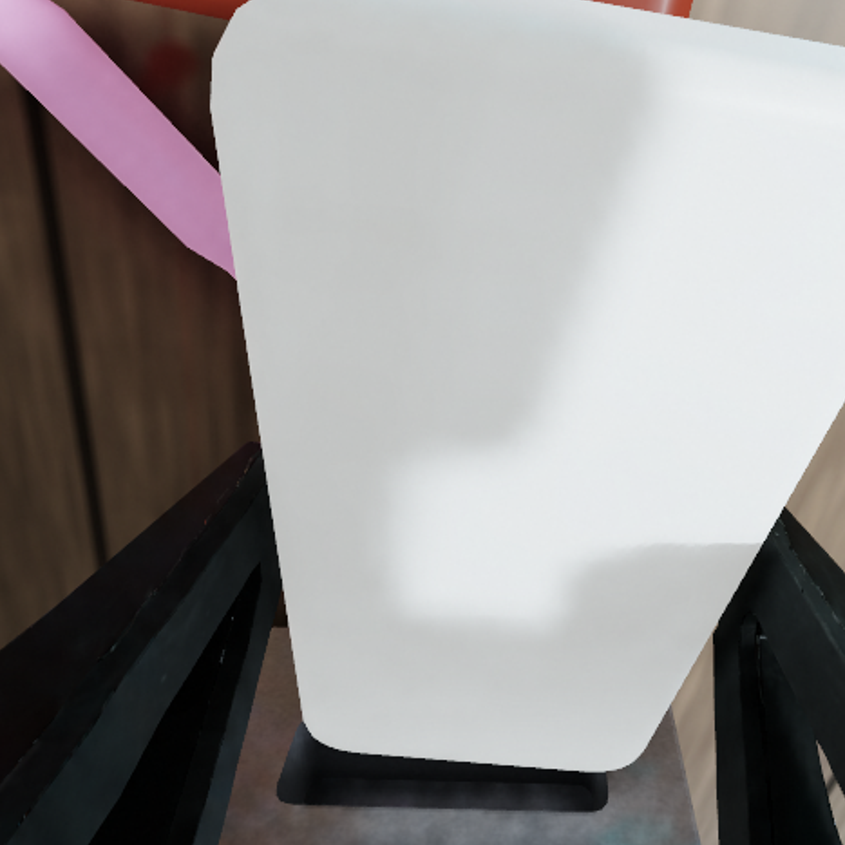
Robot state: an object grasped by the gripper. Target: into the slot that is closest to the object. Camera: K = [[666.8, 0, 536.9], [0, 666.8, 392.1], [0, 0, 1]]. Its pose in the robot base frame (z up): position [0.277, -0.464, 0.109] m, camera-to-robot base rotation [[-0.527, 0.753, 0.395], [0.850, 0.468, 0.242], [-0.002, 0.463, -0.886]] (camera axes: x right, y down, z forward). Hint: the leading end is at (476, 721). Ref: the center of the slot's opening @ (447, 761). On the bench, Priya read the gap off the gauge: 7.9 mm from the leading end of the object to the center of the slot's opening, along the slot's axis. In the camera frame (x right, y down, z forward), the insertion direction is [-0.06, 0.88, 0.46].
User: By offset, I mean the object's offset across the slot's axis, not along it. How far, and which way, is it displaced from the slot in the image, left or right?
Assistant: 5.3 mm right
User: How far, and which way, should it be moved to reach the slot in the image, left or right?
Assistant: 5.3 mm left
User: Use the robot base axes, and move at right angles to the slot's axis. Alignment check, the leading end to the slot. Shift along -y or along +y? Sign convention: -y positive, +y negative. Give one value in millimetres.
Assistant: 4.4
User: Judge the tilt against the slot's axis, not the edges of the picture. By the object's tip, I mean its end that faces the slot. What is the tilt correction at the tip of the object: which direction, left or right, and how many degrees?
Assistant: Right, 4°
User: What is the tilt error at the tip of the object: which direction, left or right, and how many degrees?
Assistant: Left, 4°
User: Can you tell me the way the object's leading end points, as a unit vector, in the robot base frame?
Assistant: [0.90, 0.38, -0.22]
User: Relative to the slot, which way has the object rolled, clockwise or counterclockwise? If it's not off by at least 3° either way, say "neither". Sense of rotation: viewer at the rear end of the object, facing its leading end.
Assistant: neither
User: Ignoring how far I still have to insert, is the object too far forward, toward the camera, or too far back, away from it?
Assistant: It's too far back.
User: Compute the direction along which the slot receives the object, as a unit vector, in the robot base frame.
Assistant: [0.88, 0.48, 0.00]
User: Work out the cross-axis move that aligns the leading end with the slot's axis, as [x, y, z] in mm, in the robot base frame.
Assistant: [2.4, -4.4, 2.9]
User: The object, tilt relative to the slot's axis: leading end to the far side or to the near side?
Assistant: Far side
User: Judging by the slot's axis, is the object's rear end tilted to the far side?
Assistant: No
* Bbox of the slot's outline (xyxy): [270, 715, 610, 813]
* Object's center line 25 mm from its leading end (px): (491, 653)
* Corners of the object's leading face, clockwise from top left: (349, 668), (605, 692), (610, 776), (329, 753)
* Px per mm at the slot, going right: 5.4
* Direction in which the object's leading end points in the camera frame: [-0.15, 0.75, 0.64]
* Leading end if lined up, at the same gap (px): (447, 734)
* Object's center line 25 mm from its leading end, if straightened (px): (478, 623)
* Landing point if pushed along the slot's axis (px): (475, 748)
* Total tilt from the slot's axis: 14°
